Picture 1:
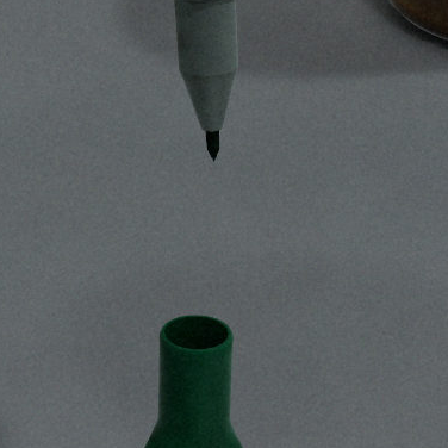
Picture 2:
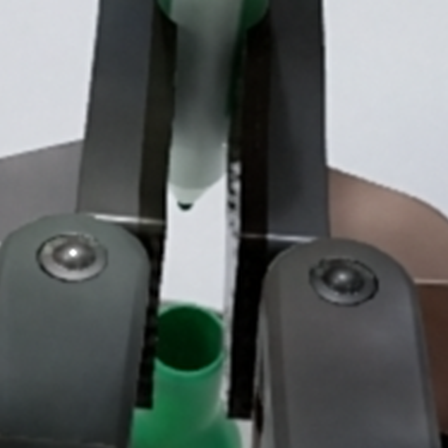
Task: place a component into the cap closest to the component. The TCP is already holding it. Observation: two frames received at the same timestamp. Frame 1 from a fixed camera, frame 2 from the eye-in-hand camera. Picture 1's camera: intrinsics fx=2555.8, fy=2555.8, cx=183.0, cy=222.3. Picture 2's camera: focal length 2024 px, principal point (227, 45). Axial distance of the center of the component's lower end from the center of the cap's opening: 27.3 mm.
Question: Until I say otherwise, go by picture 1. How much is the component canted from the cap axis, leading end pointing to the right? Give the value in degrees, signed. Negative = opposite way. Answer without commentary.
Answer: 4.6

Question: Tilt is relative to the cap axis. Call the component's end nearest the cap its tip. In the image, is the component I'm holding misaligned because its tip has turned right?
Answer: Yes
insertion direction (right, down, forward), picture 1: [-0.02, 0.88, 0.48]
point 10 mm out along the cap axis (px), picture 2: (192, 295)
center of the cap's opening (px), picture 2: (186, 339)
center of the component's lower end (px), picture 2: (184, 211)
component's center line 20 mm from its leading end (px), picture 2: (195, 128)
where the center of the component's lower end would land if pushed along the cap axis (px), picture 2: (167, 339)

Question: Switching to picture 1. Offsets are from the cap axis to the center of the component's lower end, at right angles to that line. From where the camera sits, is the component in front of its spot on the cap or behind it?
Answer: behind
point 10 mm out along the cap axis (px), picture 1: (198, 273)
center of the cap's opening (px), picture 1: (196, 332)
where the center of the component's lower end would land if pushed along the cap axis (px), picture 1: (209, 328)
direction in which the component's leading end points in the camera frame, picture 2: [-0.08, 0.50, 0.86]
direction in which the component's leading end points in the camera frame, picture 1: [0.06, 0.94, 0.34]
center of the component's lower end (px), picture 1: (214, 162)

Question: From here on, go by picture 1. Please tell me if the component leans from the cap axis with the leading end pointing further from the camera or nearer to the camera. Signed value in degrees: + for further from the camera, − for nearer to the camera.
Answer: -8.3

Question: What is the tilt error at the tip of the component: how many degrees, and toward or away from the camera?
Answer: 8.3° toward the camera

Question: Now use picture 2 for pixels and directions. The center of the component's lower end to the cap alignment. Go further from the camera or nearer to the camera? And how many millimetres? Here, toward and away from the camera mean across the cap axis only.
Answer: 0 mm

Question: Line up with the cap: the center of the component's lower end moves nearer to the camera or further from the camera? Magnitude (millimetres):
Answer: 0 mm
